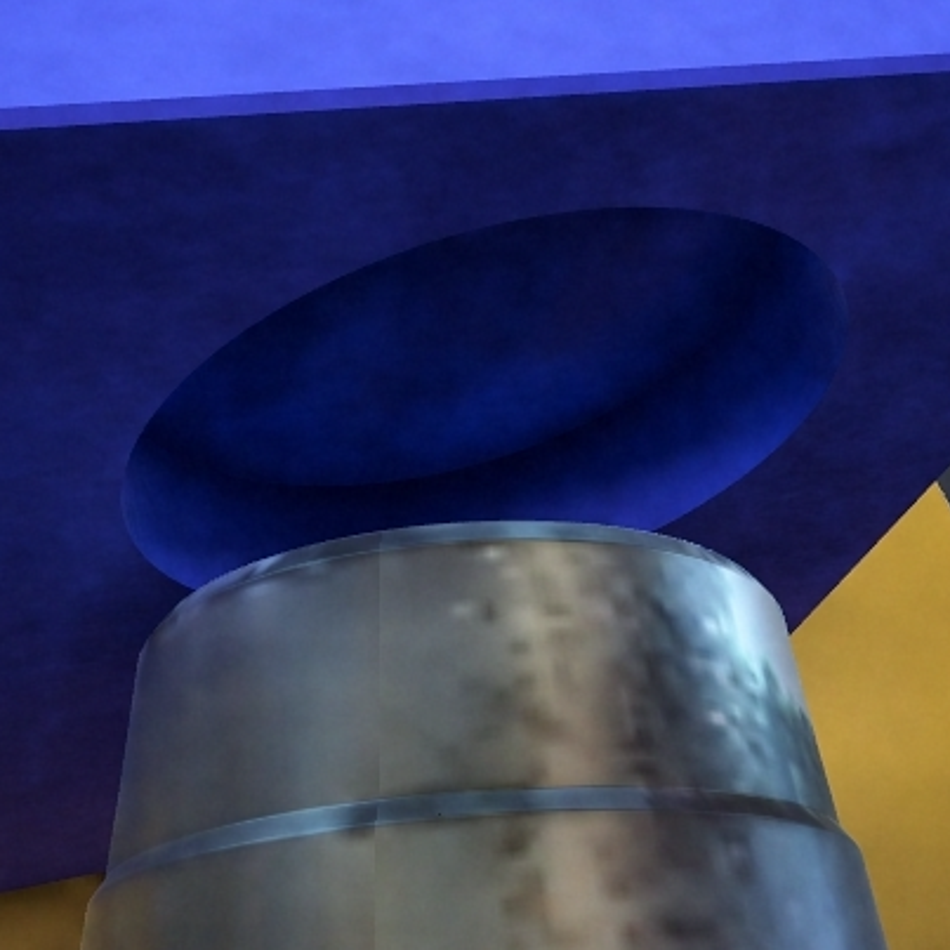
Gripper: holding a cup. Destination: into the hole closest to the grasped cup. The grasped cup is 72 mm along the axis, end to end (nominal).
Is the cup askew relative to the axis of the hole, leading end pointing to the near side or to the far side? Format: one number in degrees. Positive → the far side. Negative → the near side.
-1
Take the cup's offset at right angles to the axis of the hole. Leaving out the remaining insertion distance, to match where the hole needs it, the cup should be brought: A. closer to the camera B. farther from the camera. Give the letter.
A
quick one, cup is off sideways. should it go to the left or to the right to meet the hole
to the right
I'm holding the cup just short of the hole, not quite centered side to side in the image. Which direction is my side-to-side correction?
Rightward.
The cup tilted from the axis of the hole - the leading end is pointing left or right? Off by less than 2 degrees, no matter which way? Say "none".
right
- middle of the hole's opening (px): x=493, y=448
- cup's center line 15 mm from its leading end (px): x=473, y=838
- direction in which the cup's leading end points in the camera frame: [-0.06, -0.88, 0.46]
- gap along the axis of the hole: 7.1 mm
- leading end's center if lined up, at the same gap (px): x=520, y=539
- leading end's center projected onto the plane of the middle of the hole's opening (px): x=438, y=554
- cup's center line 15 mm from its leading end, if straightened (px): x=512, y=830
